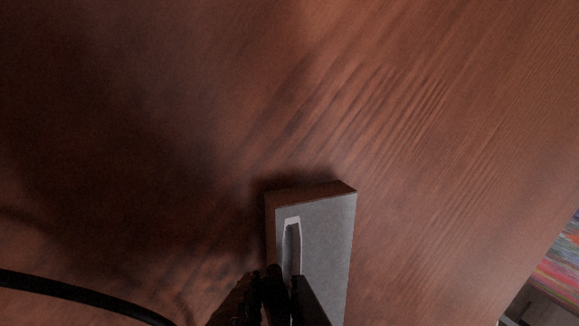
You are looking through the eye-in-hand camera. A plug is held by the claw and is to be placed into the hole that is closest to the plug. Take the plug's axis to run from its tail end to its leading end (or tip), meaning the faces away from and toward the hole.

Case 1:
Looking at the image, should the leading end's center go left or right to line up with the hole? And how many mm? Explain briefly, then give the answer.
Leading end at (269, 284), hole at (292, 264)
Gap along the axis ≈ 4.2 mm
Pushed straight in, it lands at (266, 277)
Its miss has a component of 28.5 px left
Scale that way ≈ 2.28 px/mm
Offset = 28.5 / 2.28 = 12.5 mm
=> right, 12.5 mm

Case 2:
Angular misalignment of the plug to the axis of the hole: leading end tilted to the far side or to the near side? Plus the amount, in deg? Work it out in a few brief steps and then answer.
Leading end at (269, 284)
10 mm back along its center line: (277, 308)
If it were straight, that would be at (276, 305)
The difference has a component of 3.6 px to the far side
At about 1.73 px/mm, that's 3.6 / 1.73 = 2.1 mm
Its tail end leans asin(2.1 / 10) = 12° that way, so its leading end points to the near side
=> near side, 12 deg
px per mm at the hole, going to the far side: 1.6
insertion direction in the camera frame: [-0.37, -0.28, 0.88]
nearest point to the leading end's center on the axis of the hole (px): (295, 271)
